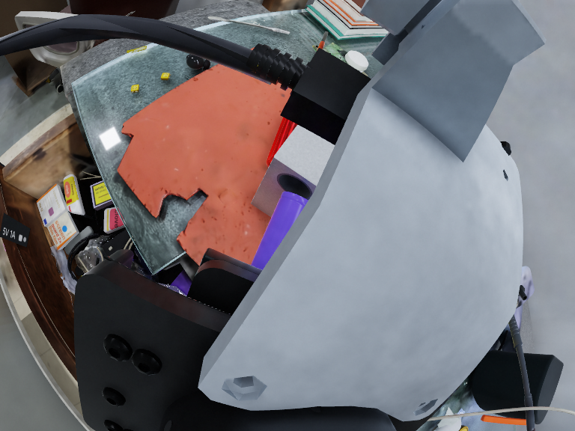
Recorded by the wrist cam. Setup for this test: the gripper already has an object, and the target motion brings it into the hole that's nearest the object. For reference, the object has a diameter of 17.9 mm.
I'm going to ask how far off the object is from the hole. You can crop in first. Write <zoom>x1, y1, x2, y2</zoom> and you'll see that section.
<zoom>240, 140, 380, 280</zoom>
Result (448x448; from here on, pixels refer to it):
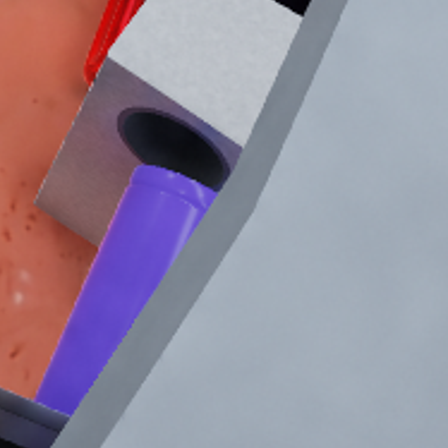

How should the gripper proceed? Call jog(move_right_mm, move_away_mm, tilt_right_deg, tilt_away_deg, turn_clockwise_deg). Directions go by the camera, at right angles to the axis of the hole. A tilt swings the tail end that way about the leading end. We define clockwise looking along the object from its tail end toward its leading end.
jog(-4.5, -3.8, -8, -12, 0)
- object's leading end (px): (182, 183)
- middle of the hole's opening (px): (172, 151)
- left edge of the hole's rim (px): (123, 121)
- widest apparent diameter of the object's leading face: 99 px
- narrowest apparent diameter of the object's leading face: 23 px
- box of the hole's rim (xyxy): [123, 112, 223, 187]
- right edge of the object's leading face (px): (227, 203)
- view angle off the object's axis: 77 degrees
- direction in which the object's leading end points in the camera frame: [0.39, -0.91, 0.15]
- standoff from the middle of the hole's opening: 2.7 mm
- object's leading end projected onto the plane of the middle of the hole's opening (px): (189, 172)
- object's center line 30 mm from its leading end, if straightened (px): (97, 322)
